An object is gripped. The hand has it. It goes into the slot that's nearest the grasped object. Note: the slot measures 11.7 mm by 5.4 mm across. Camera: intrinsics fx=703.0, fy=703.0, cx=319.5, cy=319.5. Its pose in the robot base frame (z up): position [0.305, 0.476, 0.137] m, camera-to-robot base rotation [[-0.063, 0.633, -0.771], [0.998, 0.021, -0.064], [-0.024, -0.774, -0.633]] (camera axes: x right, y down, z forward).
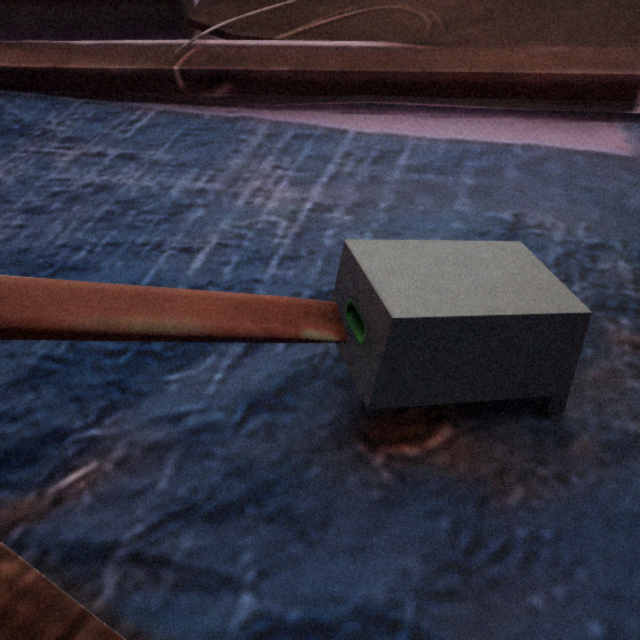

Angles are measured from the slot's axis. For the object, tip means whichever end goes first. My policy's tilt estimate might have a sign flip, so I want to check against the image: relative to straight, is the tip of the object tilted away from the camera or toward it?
The tip is tilted away from the camera.

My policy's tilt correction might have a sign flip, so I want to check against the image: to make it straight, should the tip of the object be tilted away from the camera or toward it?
The tip should be tilted toward the camera.

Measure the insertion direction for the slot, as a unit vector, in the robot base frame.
[-0.33, 0.92, -0.21]

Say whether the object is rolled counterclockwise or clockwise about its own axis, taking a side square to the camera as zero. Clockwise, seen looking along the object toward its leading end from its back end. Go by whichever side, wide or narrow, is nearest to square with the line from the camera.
Counterclockwise

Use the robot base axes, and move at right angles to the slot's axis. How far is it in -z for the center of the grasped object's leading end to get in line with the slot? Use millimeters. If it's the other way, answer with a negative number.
+2.1

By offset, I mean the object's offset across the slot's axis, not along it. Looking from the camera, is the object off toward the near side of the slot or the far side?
Near side

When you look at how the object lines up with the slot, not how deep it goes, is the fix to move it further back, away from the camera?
Yes

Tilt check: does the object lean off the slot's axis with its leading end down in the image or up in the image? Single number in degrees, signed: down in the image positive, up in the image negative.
+4

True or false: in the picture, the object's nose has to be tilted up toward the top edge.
True

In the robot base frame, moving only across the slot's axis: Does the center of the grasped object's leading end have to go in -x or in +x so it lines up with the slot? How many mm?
-x, 2.5 mm

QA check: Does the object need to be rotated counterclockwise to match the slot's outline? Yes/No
Yes
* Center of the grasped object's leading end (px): (341, 321)
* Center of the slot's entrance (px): (355, 321)
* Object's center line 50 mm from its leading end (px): (129, 311)
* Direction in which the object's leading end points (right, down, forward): [0.82, 0.04, 0.57]
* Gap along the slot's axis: 4.9 mm
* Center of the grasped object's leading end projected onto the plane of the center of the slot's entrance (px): (360, 321)
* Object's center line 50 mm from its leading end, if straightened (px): (115, 328)
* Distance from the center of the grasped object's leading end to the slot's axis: 3.5 mm
